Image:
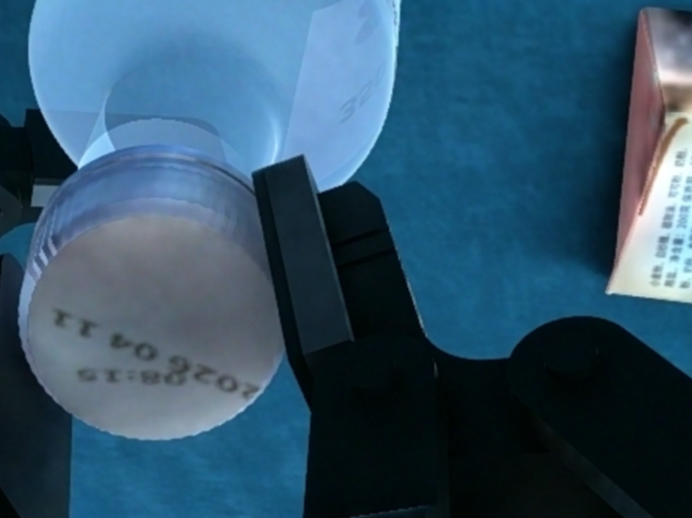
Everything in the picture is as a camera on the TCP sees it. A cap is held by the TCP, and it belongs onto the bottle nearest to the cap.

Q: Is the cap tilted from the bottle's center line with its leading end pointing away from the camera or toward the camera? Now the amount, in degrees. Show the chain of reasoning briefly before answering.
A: If it were straight, the cap would be seen about 39° from end-on
It's seen about 25° from end-on
Its tail end leans 39 - 25 = 14° toward the camera, so its leading end points away from the camera
Answer: away, 14°

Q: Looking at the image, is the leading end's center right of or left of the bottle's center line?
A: right

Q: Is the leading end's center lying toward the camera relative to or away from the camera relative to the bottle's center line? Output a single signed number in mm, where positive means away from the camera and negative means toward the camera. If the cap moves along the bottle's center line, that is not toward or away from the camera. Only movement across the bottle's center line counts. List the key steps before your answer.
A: Leading end at (159, 264), bottle at (167, 199)
Gap along the axis ≈ 8.7 mm
Pushed straight on, it lands at (172, 224)
Its miss has a component of 22.4 px away from the camera
Scale that way ≈ 6.01 px/mm
Offset = 22.4 / 6.01 = 3.7 mm
Answer: 3.7

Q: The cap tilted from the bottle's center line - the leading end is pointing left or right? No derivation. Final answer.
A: left
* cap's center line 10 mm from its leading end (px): (156, 298)
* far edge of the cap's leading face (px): (126, 373)
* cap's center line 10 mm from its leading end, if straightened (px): (143, 313)
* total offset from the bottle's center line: 4.1 mm
